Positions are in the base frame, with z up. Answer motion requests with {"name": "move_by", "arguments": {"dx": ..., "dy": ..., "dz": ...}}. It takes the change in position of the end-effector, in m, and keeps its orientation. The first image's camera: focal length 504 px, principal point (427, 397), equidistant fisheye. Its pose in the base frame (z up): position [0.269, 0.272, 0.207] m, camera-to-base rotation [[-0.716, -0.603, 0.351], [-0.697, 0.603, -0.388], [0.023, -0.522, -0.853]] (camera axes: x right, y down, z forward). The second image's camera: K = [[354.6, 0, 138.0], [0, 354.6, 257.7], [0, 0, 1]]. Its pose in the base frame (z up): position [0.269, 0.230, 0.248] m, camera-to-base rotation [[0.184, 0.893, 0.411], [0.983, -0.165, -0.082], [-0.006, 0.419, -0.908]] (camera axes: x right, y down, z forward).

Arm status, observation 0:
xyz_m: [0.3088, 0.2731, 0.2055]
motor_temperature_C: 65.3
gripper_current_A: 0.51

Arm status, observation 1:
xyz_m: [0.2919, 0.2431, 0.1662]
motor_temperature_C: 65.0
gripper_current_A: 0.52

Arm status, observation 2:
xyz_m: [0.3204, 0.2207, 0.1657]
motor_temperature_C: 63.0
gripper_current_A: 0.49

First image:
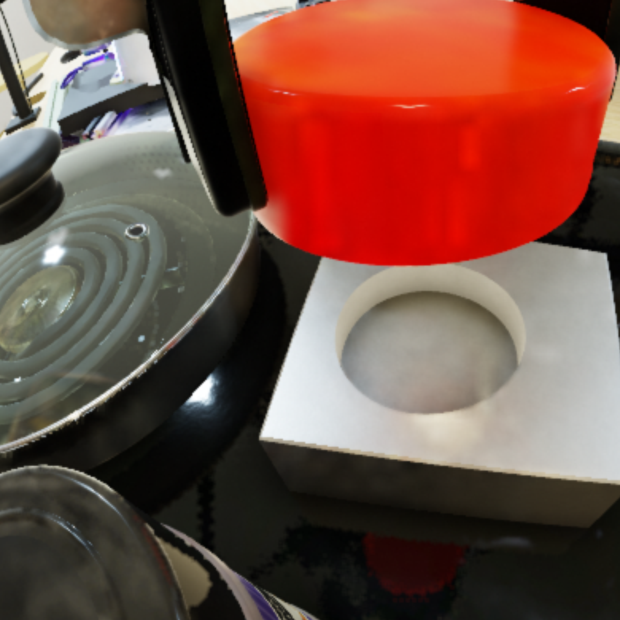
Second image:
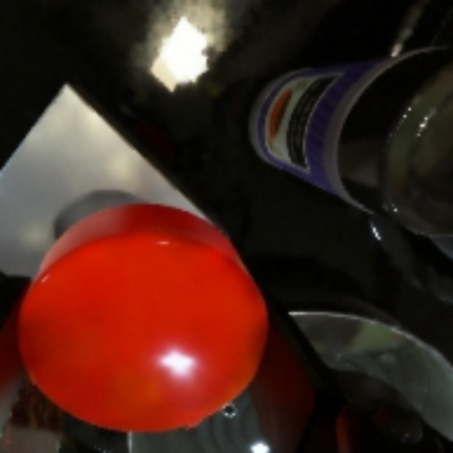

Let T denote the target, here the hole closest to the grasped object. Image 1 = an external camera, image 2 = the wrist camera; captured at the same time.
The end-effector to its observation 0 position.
{"name": "move_by", "arguments": {"dx": -0.0116, "dy": 0.0524, "dz": 0.0398}}
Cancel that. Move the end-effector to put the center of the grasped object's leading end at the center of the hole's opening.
{"name": "move_by", "arguments": {"dx": 0.0119, "dy": -0.0178, "dz": -0.0706}}
